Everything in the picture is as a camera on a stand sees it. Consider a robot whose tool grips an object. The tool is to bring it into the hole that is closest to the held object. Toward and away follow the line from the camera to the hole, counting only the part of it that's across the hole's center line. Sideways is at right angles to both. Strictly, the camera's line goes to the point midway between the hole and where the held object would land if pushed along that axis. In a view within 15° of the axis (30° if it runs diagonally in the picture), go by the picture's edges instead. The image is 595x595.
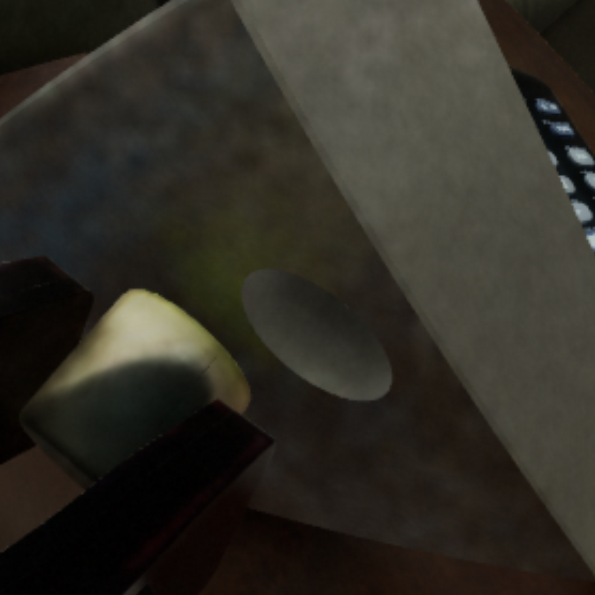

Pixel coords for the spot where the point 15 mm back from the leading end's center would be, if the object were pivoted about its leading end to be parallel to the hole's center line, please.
[106, 444]
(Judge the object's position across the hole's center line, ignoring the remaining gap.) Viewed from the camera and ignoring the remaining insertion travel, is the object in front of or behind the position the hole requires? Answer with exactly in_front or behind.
behind
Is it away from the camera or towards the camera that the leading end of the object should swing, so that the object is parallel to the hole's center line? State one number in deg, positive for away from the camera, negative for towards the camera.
4
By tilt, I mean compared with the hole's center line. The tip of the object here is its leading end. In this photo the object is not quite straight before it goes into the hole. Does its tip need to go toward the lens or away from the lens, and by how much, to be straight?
Away from the lens, 4°
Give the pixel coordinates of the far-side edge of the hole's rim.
[285, 365]
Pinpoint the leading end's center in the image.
[190, 344]
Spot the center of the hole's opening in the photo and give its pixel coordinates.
[313, 338]
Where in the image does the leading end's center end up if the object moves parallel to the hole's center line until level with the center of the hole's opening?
[225, 305]
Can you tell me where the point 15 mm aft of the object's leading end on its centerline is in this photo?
[107, 447]
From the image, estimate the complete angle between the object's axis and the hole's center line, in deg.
4 degrees
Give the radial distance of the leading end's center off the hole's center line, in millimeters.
12.9 mm
